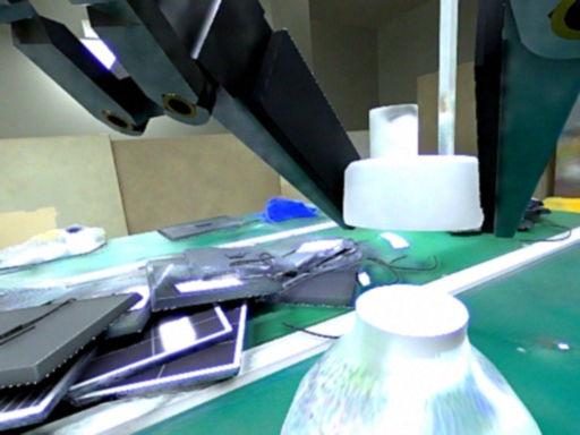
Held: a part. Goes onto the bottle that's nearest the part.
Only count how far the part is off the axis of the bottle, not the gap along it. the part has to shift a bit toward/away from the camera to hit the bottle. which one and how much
toward, 2.5 mm
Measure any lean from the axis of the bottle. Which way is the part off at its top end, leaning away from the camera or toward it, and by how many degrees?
Away from the camera, 8°
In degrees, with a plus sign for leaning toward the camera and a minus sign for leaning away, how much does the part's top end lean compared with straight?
-8°
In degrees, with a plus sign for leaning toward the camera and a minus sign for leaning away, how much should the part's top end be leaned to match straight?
+8°
